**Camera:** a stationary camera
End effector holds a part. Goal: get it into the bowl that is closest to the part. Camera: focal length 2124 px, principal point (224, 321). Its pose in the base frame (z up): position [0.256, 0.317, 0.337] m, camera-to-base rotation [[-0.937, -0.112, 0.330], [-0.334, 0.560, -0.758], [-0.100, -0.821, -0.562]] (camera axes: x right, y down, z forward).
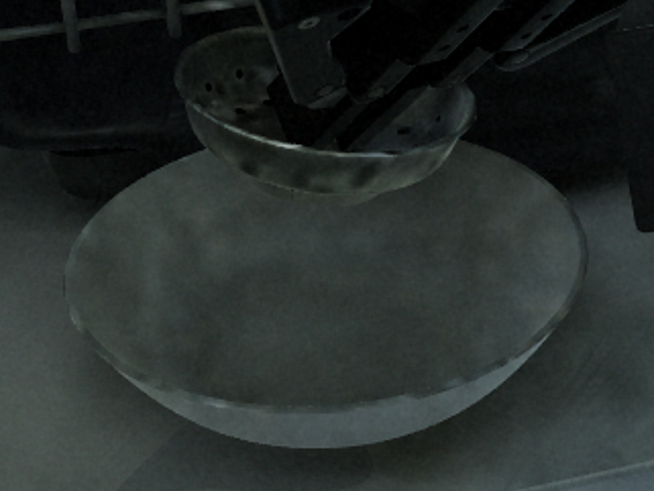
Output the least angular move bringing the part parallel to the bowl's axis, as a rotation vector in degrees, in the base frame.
[-8, 10, 0]
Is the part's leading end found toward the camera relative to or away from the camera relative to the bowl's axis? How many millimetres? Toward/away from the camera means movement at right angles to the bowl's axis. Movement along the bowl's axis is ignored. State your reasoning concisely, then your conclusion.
Leading end at (313, 173), bowl at (325, 256)
Gap along the axis ≈ 14.0 mm
Pushed straight in, it lands at (317, 217)
Its miss has a component of 39.1 px away from the camera
Scale that way ≈ 2.0 px/mm
Offset = 39.1 / 2.0 = 19.6 mm
Answer: away, 19.6 mm
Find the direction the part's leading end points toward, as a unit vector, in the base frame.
[0.17, 0.14, -0.98]
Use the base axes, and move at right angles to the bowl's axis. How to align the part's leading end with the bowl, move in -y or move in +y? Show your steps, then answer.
Move right ≈ 1.2 mm, along [-0.94, -0.34, 0.00]
Move away from the camera ≈ -19.6 mm, along [0.34, -0.94, 0.00]
y: 1.2 × -0.34 + -19.6 × -0.94 = 18.0 mm
Answer: +y
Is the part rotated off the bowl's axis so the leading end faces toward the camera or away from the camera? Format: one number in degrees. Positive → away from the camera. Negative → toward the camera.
-4
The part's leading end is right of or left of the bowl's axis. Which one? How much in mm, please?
left, 1.2 mm
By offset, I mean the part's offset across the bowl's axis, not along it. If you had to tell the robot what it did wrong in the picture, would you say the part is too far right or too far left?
I'd say it's too far left.
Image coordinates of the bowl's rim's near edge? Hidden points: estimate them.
(338, 405)
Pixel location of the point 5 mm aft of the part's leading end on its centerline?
(315, 156)
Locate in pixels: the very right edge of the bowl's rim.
(575, 233)
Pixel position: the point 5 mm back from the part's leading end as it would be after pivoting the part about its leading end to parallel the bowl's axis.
(311, 157)
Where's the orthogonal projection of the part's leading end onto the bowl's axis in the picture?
(321, 211)
